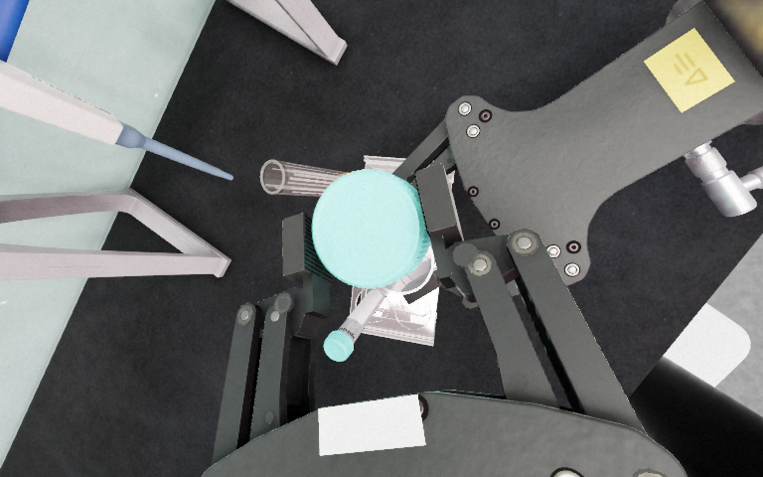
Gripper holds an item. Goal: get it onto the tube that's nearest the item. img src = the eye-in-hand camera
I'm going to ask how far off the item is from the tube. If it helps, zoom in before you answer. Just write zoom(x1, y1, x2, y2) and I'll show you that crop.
zoom(260, 140, 500, 380)
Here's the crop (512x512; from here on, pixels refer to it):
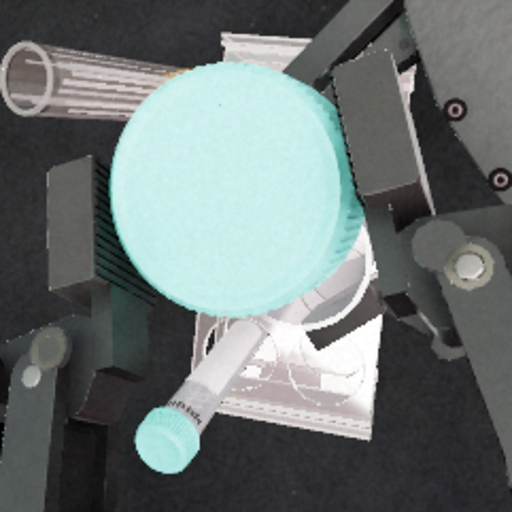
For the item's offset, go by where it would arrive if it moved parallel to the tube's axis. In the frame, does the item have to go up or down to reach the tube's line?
It has to go down in the frame.
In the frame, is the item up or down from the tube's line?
It's up from the line in the frame.
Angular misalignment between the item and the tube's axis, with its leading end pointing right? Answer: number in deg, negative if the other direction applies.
4
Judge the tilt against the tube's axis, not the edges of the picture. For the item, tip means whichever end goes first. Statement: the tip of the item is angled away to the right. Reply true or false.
true
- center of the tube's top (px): [298, 258]
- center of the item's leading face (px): [251, 189]
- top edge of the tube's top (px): [298, 185]
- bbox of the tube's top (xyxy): [228, 187, 370, 331]
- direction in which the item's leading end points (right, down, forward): [0.27, -0.04, 0.96]
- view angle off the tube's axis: 11°
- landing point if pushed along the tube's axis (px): [285, 186]
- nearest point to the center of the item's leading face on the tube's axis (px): [269, 284]
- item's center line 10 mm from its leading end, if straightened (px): [235, 191]
